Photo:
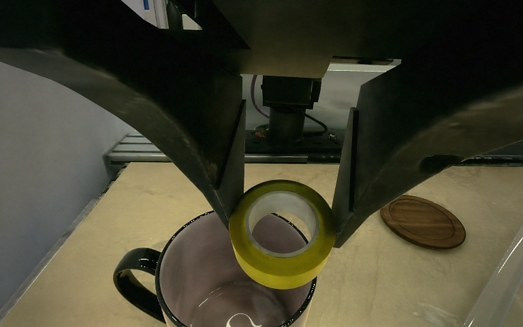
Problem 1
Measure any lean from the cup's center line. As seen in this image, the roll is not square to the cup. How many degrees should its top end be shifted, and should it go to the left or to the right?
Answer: 3 degrees, to the right
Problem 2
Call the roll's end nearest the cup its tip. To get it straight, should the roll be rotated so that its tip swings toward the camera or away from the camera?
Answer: Toward the camera
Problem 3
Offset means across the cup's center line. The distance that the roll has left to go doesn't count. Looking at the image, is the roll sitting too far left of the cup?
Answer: No
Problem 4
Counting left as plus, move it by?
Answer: 22 mm
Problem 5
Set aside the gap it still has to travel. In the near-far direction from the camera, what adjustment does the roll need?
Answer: Move it farther from the camera.
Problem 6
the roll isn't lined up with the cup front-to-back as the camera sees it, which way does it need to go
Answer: back, away from the camera
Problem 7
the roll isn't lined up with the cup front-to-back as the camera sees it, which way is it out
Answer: forward, toward the camera
